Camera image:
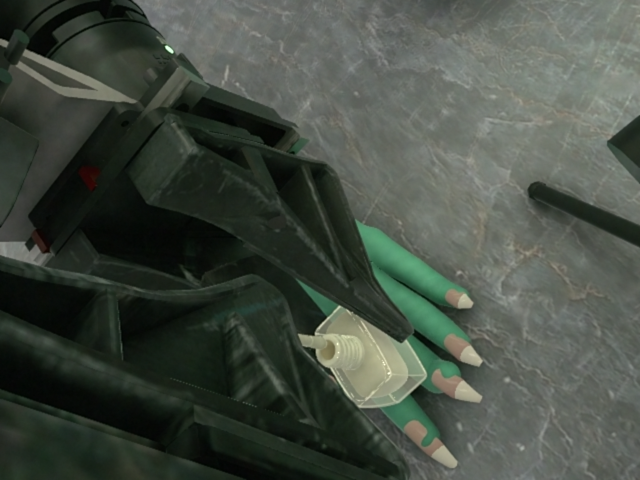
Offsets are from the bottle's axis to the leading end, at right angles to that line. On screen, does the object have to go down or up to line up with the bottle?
Down
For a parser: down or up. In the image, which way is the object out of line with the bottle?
up
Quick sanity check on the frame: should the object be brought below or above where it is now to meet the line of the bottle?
Below
